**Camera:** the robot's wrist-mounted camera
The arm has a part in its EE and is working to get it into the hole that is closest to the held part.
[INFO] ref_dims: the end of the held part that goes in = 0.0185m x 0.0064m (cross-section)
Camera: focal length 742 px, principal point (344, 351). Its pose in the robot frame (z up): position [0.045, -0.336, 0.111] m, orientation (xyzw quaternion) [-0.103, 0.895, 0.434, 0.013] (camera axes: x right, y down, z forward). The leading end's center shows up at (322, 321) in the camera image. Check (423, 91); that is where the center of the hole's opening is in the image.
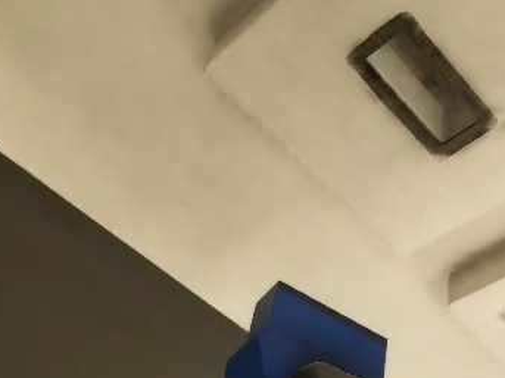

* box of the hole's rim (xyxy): [363, 29, 480, 146]
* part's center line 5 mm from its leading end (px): (318, 349)
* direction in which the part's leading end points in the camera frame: [0.11, -0.79, 0.61]
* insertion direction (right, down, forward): [0.11, -0.77, 0.62]
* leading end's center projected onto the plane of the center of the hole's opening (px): (349, 167)
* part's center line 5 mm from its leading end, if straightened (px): (318, 348)
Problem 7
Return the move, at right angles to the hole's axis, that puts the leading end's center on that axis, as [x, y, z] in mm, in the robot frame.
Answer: [-8.5, -17.0, 0.0]
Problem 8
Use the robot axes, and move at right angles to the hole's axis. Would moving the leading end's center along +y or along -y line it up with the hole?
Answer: -y
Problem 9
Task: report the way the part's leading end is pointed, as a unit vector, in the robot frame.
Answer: [0.00, -0.02, -1.00]
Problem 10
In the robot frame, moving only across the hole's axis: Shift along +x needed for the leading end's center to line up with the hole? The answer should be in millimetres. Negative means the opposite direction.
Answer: -8.5
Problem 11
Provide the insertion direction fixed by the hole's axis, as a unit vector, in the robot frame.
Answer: [0.00, 0.00, -1.00]
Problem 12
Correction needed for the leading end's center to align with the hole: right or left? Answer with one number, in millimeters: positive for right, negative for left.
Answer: 10.2
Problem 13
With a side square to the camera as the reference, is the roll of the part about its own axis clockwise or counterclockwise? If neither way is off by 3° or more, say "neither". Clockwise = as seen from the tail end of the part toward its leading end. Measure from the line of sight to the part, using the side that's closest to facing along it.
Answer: clockwise
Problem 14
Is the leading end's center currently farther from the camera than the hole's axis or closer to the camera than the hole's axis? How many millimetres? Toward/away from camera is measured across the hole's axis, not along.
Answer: farther, 16.0 mm
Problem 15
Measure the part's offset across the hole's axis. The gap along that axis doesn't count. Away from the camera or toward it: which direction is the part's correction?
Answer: Toward the camera.
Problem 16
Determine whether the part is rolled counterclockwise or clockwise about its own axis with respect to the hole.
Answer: counterclockwise
